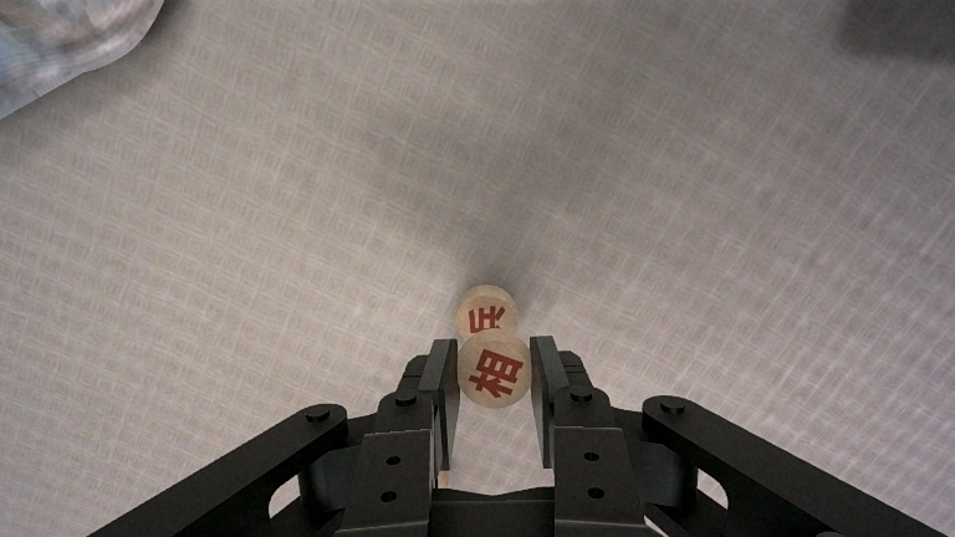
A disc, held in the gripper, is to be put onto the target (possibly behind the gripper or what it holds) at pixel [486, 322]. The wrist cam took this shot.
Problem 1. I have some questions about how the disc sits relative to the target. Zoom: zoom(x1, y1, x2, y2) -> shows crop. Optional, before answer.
zoom(410, 250, 600, 440)
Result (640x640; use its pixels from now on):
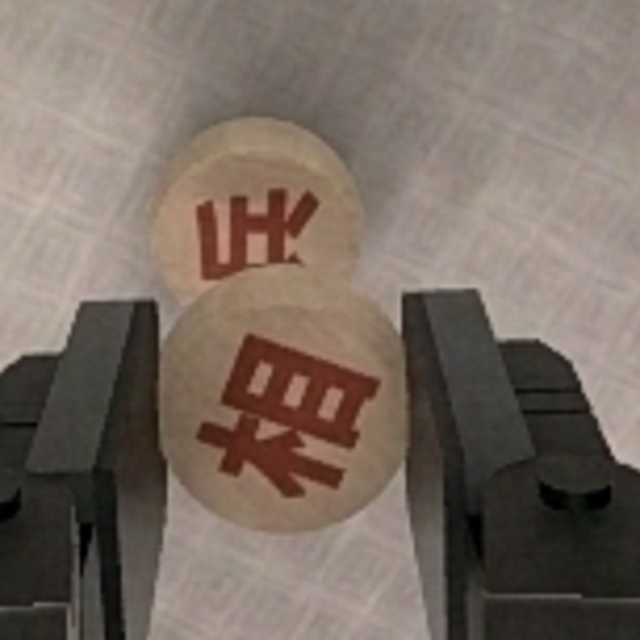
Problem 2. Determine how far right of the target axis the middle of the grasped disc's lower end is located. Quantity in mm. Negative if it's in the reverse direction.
2.4
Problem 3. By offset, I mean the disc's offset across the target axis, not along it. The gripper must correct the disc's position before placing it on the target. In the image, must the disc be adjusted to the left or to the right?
To the left
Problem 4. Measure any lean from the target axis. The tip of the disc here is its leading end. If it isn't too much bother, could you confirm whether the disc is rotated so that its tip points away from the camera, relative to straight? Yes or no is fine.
Yes
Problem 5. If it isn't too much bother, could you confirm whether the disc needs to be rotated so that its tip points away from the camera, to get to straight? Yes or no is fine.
No
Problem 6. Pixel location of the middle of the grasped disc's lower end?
(283, 375)
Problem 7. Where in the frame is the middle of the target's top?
(256, 245)
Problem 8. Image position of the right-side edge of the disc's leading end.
(405, 372)
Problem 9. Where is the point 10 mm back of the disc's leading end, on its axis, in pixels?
(284, 418)
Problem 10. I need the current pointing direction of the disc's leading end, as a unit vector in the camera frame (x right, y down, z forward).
[0.03, -0.22, 0.98]
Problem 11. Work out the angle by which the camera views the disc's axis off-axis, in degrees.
23°
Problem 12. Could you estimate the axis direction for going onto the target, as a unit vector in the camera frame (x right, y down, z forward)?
[0.01, -0.34, 0.94]
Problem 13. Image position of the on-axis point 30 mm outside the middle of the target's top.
(258, 382)
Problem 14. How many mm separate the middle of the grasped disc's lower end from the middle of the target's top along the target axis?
28.7 mm
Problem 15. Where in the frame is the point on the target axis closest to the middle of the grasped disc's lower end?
(258, 375)
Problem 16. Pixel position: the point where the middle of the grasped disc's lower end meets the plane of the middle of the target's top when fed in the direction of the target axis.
(278, 245)
